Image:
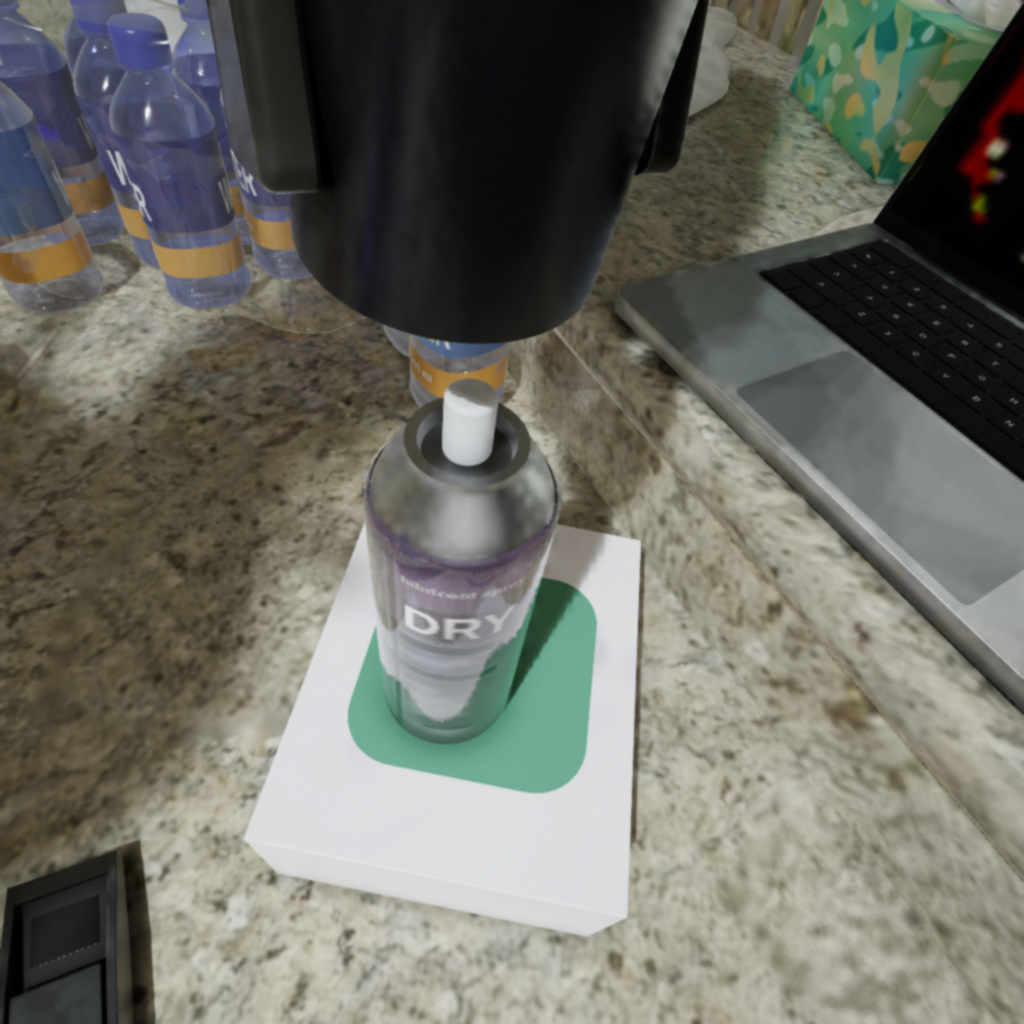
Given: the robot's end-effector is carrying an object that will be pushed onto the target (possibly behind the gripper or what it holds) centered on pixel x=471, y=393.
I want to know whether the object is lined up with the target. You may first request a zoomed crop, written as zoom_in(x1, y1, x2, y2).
zoom_in(340, 0, 960, 620)
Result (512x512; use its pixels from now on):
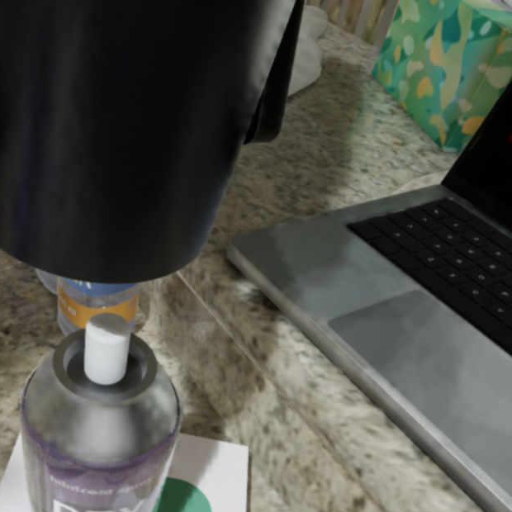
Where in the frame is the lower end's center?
(90, 198)
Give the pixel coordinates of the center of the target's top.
(108, 324)
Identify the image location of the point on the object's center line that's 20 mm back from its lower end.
(105, 96)
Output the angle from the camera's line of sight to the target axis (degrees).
48
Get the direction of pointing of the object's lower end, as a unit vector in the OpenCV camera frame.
[-0.21, 0.55, 0.81]
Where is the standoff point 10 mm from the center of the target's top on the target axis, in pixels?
(111, 294)
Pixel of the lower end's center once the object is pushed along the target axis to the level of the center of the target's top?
(85, 330)
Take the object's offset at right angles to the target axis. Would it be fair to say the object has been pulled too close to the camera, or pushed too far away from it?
pulled
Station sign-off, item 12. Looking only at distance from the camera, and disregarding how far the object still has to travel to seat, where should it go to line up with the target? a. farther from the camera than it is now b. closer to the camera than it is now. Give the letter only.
a
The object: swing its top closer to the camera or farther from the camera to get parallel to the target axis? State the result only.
farther
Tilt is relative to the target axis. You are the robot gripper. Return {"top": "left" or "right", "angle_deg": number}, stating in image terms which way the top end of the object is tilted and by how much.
{"top": "right", "angle_deg": 6}
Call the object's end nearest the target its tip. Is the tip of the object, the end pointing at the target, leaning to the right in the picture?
No
